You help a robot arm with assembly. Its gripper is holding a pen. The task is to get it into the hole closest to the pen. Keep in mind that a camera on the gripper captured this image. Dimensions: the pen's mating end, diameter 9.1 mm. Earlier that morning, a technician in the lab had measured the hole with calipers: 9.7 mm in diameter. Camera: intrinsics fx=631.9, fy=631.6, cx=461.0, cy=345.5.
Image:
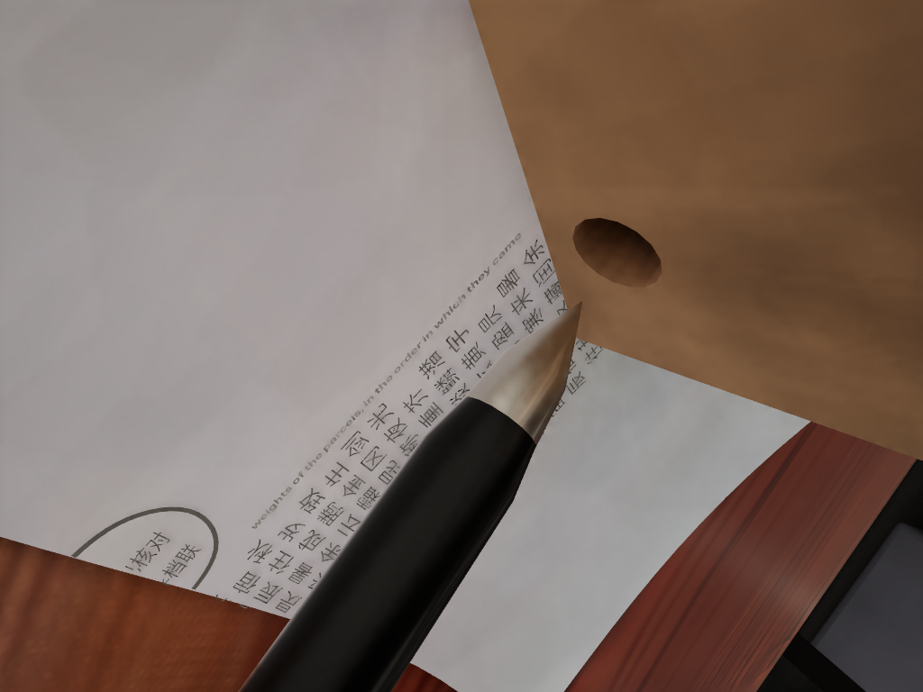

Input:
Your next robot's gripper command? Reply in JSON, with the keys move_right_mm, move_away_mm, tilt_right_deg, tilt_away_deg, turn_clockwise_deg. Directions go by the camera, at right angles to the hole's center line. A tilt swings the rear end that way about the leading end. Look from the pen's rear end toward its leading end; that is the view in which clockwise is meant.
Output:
{"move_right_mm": 0.2, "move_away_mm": -0.4, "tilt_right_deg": 1, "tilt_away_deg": -2, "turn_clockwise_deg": 0}
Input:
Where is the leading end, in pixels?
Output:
[582, 300]
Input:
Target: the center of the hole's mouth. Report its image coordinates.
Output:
[615, 254]
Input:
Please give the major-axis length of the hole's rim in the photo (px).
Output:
97
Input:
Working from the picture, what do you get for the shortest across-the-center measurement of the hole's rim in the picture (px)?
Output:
55
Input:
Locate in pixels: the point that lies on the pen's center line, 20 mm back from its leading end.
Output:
[468, 469]
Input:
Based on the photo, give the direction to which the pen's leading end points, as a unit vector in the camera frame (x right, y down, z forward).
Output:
[0.57, -0.77, 0.30]
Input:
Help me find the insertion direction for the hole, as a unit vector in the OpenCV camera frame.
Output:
[0.55, -0.76, 0.33]
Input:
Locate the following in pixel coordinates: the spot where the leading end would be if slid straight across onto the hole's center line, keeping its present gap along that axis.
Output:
[585, 300]
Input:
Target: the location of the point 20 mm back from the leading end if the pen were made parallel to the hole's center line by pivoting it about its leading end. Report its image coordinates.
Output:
[470, 469]
